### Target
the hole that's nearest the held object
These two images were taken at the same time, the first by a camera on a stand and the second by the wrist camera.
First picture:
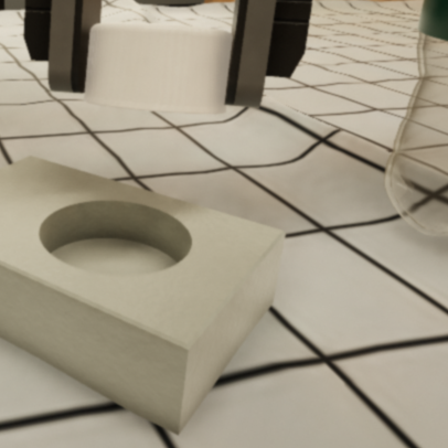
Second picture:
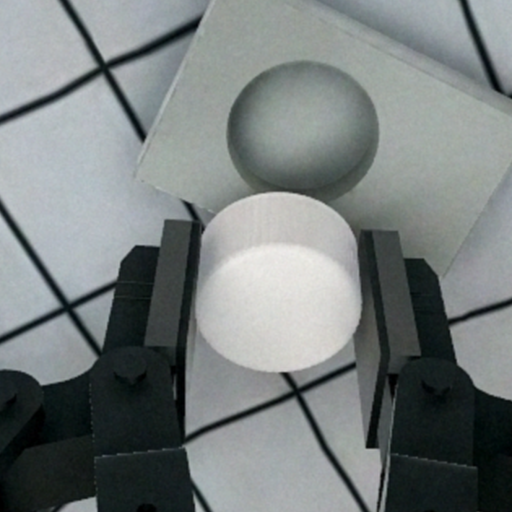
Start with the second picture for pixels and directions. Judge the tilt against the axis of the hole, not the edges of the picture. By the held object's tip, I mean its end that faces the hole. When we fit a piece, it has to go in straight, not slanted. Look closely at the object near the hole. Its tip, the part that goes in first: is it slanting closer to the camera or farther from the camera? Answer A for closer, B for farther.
A
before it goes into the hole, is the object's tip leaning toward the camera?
yes
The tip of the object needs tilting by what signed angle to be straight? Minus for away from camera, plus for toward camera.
-12°
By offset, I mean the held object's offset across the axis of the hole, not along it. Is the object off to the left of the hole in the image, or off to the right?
It's off to the left.
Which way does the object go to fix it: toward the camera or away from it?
Toward the camera, 16.7 mm.
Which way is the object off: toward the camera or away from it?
Away from the camera, 16.7 mm.
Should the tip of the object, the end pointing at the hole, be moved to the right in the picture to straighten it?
No
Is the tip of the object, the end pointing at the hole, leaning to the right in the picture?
Yes
